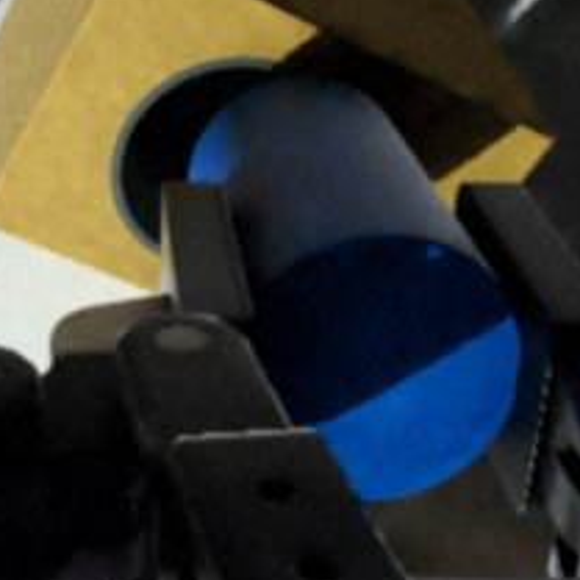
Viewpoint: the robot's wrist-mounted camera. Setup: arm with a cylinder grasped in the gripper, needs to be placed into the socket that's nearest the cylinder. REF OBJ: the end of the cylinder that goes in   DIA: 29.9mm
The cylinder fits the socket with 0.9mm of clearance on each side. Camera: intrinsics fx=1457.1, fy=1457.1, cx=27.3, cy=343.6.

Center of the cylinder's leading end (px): (295, 180)
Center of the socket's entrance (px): (233, 170)
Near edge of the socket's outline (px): (202, 73)
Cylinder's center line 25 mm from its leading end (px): (325, 247)
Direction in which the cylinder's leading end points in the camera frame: [0.02, -0.43, 0.90]
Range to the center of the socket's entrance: 20.7 cm
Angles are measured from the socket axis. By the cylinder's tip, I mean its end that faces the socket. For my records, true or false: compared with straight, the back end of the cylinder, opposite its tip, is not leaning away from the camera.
True
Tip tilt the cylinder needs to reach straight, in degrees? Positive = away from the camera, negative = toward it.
-11.3°
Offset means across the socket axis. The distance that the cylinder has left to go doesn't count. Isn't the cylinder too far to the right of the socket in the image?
Yes
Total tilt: 11.4 deg
